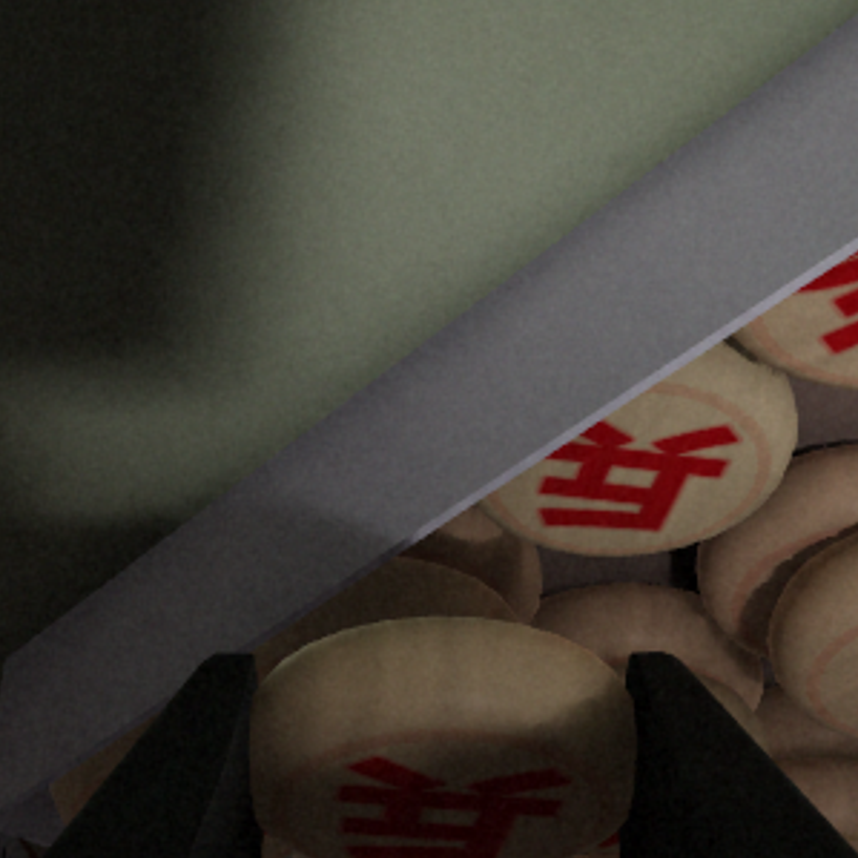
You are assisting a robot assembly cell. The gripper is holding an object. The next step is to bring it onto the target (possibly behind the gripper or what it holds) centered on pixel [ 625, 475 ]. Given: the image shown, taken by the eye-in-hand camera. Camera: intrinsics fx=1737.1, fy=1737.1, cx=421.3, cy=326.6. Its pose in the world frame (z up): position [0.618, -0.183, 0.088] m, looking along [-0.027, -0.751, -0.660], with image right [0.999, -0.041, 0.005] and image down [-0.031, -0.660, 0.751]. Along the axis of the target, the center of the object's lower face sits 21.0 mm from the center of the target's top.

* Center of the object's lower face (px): (440, 701)
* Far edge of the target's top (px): (625, 566)
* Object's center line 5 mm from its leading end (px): (441, 770)
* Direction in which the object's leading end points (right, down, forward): [-0.01, -0.75, 0.66]
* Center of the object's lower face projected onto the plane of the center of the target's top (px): (437, 450)
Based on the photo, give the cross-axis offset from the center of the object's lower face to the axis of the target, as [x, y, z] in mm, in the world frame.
[14.3, -3.8, 0.0]
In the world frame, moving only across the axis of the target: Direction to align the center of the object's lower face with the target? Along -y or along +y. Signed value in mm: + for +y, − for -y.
-3.8
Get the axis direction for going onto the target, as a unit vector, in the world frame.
[0.00, 0.00, -1.00]
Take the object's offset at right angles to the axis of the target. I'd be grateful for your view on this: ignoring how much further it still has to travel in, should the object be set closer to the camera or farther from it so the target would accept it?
farther
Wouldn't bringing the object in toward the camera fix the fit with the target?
No
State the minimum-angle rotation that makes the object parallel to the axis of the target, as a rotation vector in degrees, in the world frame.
[0, 0, 0]
